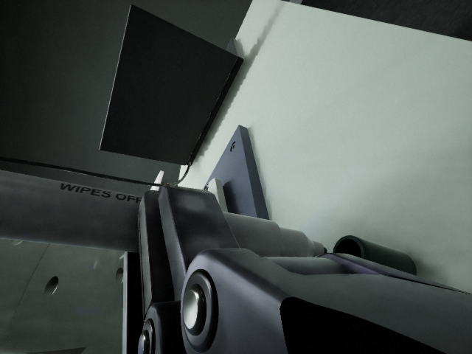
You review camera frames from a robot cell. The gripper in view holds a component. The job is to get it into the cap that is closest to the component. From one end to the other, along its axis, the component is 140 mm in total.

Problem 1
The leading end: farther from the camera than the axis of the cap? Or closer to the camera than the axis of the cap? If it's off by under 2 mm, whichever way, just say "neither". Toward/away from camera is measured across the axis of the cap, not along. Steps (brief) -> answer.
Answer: Leading end at [325, 251], cap at [347, 255]
Gap along the axis ≈ 6.5 mm
Pushed straight in, it lands at [336, 254]
Its miss has a component of 11.0 px farther from the camera
Scale that way ≈ 1.82 px/mm
Offset = 11.0 / 1.82 = 6.0 mm
Final answer: Farther
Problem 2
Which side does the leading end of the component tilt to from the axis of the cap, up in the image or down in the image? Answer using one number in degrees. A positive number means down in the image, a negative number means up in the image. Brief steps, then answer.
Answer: Leading end at [325, 251]
50 mm back along its center line: [222, 235]
If it were straight, that would be at [222, 223]
The difference has a component of 12.1 px down in the image
At about 2.79 px/mm, that's 12.1 / 2.79 = 4.3 mm
Its rear end leans asin(4.3 / 50) = 5° that way, so its leading end points up in the image
Final answer: -5
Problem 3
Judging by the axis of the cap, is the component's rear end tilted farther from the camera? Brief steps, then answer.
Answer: If it were straight, the component would be seen about 47° from end-on
It's seen about 44° from end-on
Its rear end leans 47 - 44 = 3° closer to the camera, so its leading end points farther from the camera
Final answer: No
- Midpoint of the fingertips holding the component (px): [168, 222]
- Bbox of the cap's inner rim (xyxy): [335, 239, 361, 272]
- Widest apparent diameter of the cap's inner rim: 33 px
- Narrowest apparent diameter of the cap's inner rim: 26 px
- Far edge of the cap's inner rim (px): [335, 252]
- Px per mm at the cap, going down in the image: 2.4
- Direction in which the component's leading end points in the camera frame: [0.89, 0.23, 0.40]
